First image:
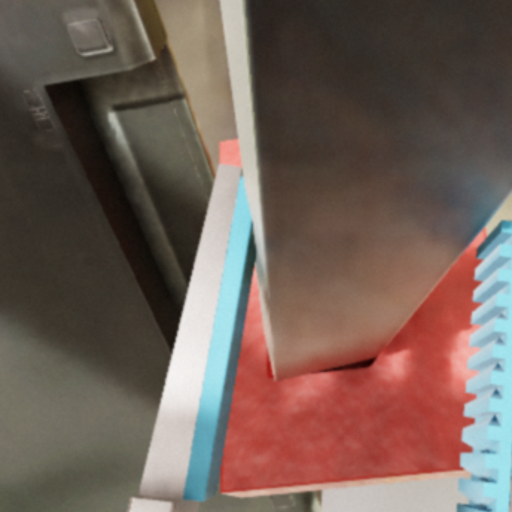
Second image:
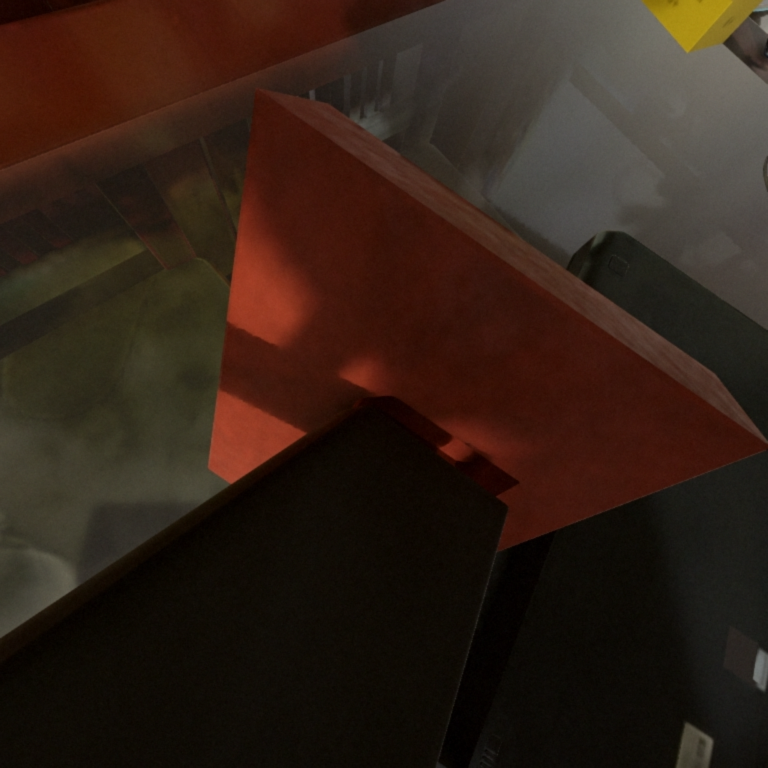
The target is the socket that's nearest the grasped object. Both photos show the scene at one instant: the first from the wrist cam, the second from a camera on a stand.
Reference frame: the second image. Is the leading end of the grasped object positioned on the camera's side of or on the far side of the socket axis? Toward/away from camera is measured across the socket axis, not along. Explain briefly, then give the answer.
The second image: leading end at (401, 476), socket at (418, 455)
The first image: leading end at (328, 332), socket at (325, 336)
Let g be the gap along the axis, d the offset away from the second image's camera, and s the offset to the right in the second image
s ≈ -2.0 mm
In the second image it looks 5.7 mm out along the axis: 0.77 g + 0.64 d + 0.01 s = 5.7
In the first image it looks 0.7 mm out along the axis: 0.33 g + 0.92 d + 0.21 s = 0.7
Solving: g = 9.1 mm, d = -2.1 mm
So: camera's side
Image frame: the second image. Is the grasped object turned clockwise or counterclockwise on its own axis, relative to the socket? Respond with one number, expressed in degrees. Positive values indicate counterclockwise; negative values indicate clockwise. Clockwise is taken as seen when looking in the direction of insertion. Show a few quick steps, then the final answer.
Across its leading end, its midline runs from (334, 424) to (479, 536)
Matched to the socket, that would run from (338, 414) to (469, 543)
So it's rolled about 10° counterclockwise
So: 10
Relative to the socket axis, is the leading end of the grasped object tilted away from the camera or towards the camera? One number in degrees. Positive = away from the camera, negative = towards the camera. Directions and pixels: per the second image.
10
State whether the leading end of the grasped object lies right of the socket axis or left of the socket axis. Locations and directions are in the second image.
left
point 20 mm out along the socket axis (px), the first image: (313, 319)
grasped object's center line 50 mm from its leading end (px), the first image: (340, 295)
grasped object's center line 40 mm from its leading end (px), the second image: (251, 663)
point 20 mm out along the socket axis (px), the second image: (390, 527)
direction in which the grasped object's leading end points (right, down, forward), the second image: [0.50, -0.34, 0.80]
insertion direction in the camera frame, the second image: [0.37, -0.55, 0.75]
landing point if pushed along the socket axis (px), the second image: (413, 447)
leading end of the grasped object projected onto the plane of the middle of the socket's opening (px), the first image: (333, 340)
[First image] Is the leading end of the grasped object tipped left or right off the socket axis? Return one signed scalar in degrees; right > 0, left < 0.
-14
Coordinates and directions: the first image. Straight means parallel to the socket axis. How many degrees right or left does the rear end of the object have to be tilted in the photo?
14° left.
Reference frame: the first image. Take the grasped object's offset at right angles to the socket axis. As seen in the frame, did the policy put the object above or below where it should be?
Below
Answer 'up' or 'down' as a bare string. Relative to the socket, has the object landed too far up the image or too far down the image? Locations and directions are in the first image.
down
